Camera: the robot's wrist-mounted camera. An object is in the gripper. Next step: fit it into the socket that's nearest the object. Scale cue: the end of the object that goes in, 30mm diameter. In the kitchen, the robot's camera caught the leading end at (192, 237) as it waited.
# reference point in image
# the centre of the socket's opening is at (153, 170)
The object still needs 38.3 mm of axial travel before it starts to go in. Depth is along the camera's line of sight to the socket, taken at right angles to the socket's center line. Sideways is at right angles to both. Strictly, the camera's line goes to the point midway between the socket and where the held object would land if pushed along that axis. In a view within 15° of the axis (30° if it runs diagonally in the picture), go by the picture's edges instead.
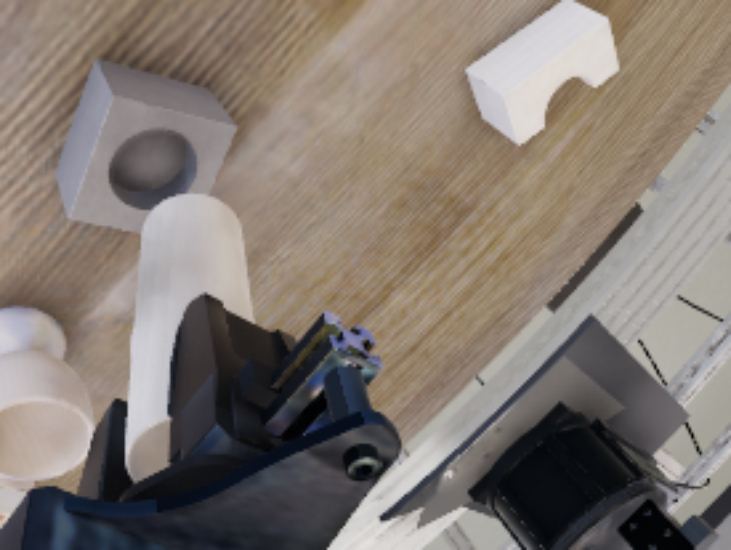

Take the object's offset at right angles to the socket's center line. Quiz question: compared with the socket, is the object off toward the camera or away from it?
Away from it

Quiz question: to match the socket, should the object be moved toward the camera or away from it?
Toward it

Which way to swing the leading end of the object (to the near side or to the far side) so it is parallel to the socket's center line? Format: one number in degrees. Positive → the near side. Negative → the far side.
9

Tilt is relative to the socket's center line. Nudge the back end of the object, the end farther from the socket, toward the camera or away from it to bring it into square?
Away from it

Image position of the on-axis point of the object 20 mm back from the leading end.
(192, 274)

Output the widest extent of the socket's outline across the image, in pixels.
92

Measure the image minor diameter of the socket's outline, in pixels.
78

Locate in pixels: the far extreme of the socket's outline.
(171, 204)

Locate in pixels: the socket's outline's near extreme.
(135, 134)

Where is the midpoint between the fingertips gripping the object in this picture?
(190, 375)

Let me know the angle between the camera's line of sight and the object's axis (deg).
31

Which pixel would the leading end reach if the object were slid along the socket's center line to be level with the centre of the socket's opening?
(160, 177)

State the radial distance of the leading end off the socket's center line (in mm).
4
